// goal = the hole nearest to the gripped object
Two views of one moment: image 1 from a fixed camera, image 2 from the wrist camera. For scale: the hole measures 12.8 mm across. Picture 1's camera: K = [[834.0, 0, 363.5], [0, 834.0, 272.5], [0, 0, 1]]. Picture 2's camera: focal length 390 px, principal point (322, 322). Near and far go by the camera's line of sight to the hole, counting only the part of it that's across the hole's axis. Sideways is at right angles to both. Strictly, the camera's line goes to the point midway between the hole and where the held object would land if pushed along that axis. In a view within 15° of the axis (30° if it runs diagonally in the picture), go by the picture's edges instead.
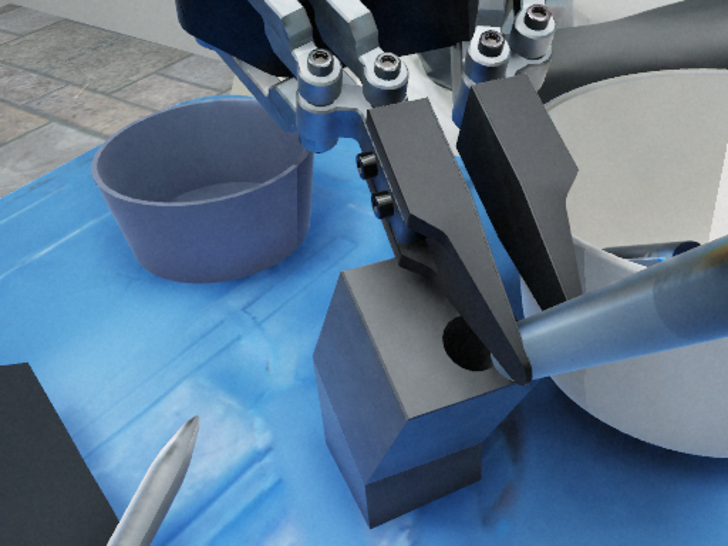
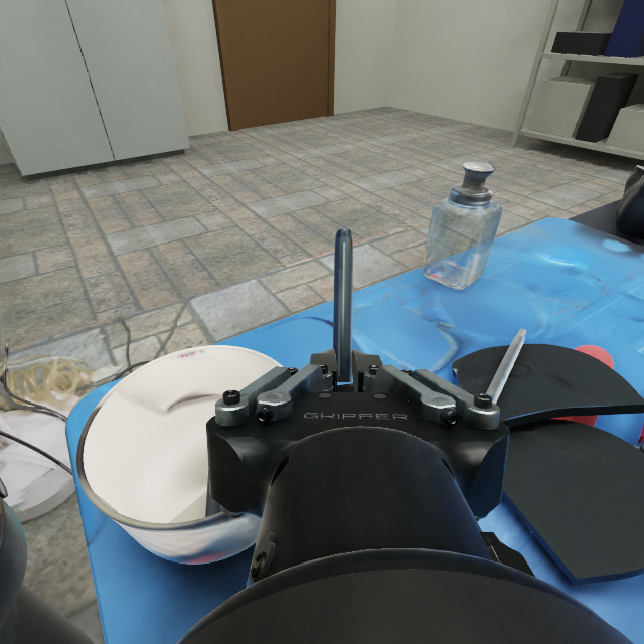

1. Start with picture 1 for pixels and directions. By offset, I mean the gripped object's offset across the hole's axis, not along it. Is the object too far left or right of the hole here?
right

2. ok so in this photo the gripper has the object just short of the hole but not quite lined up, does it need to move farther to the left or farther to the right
farther to the left

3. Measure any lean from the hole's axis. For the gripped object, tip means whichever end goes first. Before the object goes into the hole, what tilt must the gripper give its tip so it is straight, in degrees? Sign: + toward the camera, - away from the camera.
+17°
